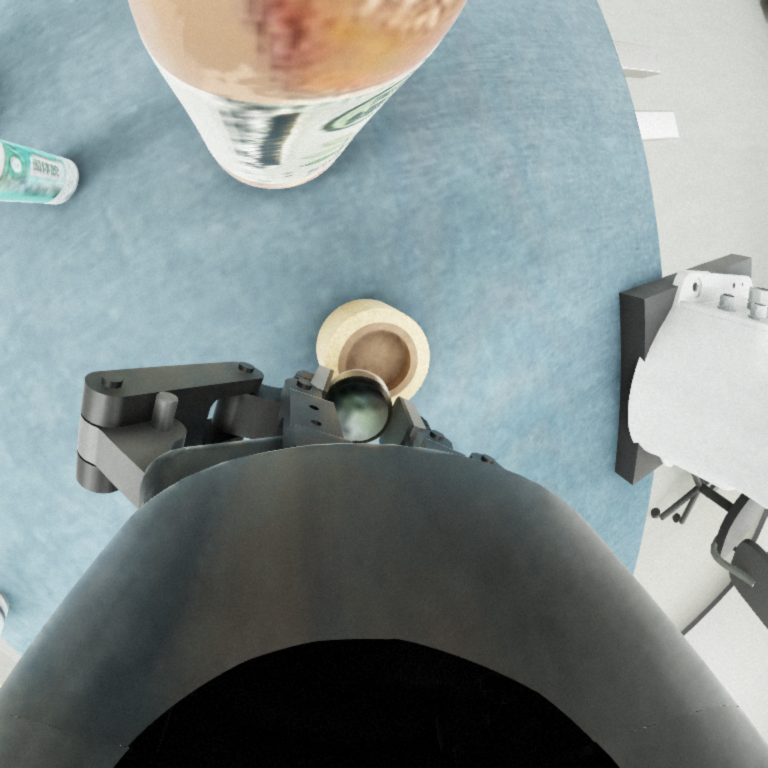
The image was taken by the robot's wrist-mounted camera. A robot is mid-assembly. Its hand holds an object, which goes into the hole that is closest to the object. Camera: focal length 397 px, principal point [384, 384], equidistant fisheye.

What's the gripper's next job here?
Swing the object's rear end 12° right and 5° toward the bottom of the picture, pivoting on its leading end. Shift the object 14.4 mm right and 12.0 mm toward the top of the picture. Then guide it straight in.
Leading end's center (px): [356, 401]
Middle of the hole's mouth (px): [378, 363]
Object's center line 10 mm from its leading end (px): [357, 409]
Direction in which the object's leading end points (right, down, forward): [-0.08, -0.27, 0.96]
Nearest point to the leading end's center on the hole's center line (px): [388, 373]
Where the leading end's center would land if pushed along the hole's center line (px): [349, 389]
